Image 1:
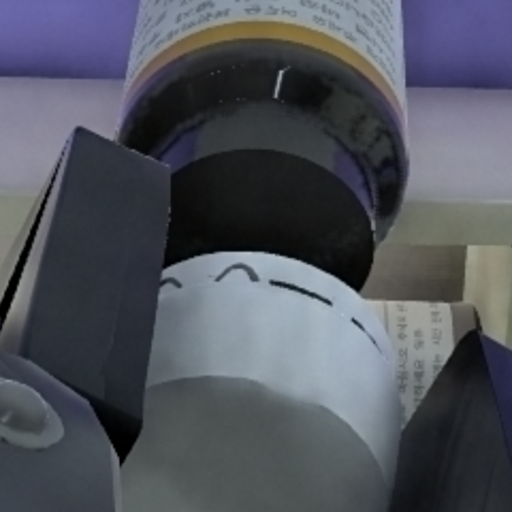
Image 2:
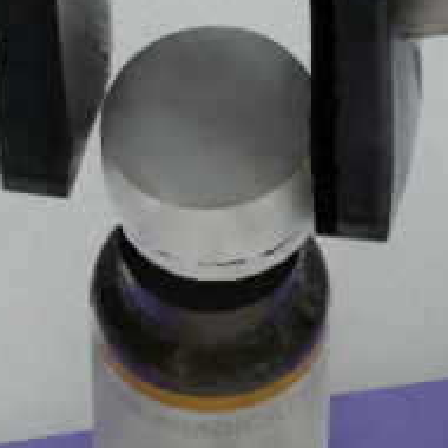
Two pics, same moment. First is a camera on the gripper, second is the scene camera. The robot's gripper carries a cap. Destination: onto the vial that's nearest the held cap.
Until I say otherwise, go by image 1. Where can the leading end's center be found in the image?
(253, 364)
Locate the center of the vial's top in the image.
(255, 247)
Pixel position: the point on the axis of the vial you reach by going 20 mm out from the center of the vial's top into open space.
(244, 425)
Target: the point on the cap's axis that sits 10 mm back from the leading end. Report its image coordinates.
(236, 460)
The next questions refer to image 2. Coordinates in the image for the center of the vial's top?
(210, 234)
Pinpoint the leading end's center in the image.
(220, 190)
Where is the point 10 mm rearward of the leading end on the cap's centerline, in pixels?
(213, 135)
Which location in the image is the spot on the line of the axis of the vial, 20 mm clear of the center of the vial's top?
(210, 119)
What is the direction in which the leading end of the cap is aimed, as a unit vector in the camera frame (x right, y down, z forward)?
[0.05, 0.54, 0.84]
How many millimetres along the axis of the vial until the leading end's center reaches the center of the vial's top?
10.9 mm
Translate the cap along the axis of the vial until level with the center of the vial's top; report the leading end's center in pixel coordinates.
(220, 252)
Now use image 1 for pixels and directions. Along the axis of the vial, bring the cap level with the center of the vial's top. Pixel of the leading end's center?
(258, 271)
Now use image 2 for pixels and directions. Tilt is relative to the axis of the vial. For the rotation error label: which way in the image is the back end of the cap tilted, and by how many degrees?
Left, 4°
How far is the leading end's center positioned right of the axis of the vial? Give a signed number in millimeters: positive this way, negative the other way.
0.9
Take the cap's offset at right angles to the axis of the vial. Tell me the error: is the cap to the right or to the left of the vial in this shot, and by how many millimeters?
To the right, 0.9 millimeters
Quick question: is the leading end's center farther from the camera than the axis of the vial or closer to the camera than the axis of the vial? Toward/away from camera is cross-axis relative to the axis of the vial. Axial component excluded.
Closer
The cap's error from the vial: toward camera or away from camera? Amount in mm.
Toward camera, 2.1 mm.
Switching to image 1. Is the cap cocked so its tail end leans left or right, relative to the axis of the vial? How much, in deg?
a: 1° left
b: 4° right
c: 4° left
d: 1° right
c
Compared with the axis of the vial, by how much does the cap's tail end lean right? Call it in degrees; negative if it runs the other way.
-4
